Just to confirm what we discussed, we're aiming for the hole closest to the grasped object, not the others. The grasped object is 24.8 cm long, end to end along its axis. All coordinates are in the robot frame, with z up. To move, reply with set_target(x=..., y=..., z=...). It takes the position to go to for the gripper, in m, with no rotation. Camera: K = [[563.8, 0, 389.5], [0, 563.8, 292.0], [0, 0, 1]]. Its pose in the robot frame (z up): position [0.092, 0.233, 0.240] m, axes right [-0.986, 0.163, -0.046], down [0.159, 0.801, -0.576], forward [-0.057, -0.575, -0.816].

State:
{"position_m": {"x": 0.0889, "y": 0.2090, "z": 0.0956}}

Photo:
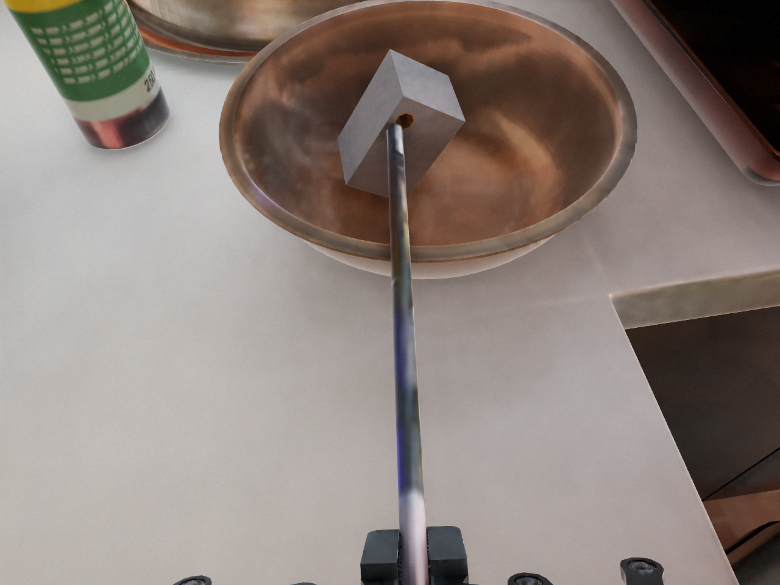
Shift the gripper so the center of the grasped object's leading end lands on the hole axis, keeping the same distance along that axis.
set_target(x=0.0834, y=0.2090, z=0.0990)
